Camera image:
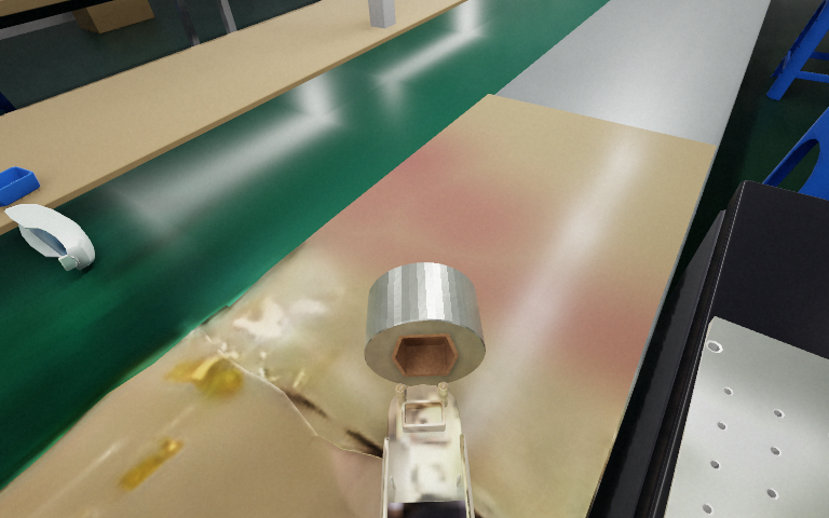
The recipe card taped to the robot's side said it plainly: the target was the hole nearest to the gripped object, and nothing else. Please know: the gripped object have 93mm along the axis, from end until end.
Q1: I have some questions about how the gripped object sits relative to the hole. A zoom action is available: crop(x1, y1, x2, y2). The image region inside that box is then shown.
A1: crop(260, 148, 630, 518)
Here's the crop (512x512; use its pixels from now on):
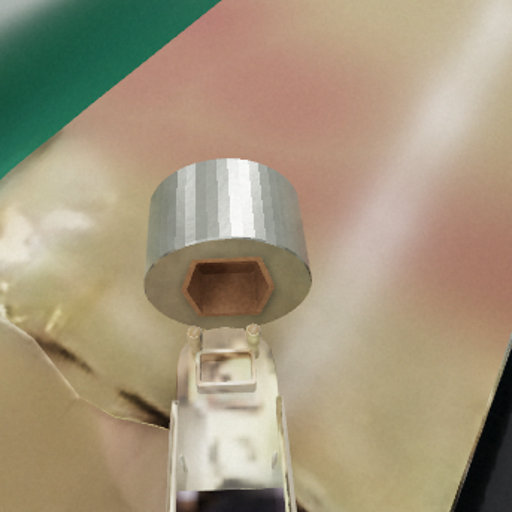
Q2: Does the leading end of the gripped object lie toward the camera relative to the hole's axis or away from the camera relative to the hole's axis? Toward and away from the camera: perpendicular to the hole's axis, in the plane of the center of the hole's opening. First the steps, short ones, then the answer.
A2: Leading end at (224, 328), hole at (227, 288)
Gap along the axis ≈ 27.5 mm
Pushed straight in, it lands at (221, 253)
Its miss has a component of 35.9 px toward the camera
Scale that way ≈ 1.64 px/mm
Offset = 35.9 / 1.64 = 21.9 mm
Answer: toward
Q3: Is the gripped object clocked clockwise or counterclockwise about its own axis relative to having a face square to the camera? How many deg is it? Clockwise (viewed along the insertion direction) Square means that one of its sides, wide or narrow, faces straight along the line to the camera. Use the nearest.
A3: counterclockwise, 1°
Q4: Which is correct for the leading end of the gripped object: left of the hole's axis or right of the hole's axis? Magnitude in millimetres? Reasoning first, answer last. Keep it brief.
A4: Leading end at (224, 328), hole at (227, 288)
Gap along the axis ≈ 27.5 mm
Pushed straight in, it lands at (221, 253)
Its miss has a component of 4.7 px left
Scale that way ≈ 2.88 px/mm
Offset = 4.7 / 2.88 = 1.6 mm
Answer: left, 1.6 mm
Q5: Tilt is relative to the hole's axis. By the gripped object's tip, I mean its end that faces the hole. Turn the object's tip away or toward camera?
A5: away
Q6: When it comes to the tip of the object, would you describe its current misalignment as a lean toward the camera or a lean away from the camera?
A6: Toward
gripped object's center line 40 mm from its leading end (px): (229, 476)
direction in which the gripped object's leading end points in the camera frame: [-0.02, -0.72, 0.69]
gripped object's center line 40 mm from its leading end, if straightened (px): (230, 474)
